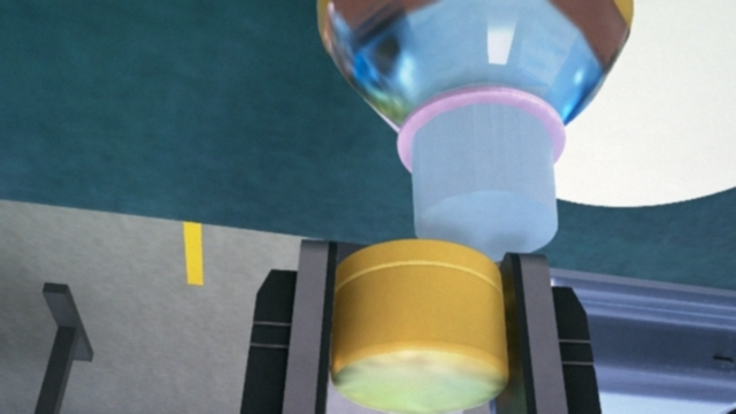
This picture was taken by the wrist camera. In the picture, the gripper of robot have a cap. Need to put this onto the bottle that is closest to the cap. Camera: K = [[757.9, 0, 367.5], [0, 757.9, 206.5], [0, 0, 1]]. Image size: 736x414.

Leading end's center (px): [416, 281]
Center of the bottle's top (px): [485, 229]
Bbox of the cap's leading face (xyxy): [332, 237, 500, 317]
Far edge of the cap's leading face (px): [420, 317]
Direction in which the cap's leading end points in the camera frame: [0.02, -0.83, 0.56]
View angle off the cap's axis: 62 deg
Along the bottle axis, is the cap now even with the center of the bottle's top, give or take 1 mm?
No
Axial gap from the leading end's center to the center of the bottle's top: 8.8 mm
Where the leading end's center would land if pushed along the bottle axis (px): [416, 241]
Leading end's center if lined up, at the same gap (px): [487, 270]
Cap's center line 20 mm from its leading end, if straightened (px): [415, 382]
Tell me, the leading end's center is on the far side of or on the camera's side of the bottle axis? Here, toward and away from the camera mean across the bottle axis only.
Far side
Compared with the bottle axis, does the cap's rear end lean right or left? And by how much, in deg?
Right, 1 deg
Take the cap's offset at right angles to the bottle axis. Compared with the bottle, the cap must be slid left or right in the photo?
Right
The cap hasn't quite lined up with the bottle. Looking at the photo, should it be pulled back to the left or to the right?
It should be pulled back to the right.
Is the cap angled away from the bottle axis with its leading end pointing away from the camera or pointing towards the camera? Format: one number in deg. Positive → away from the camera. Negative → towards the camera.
1
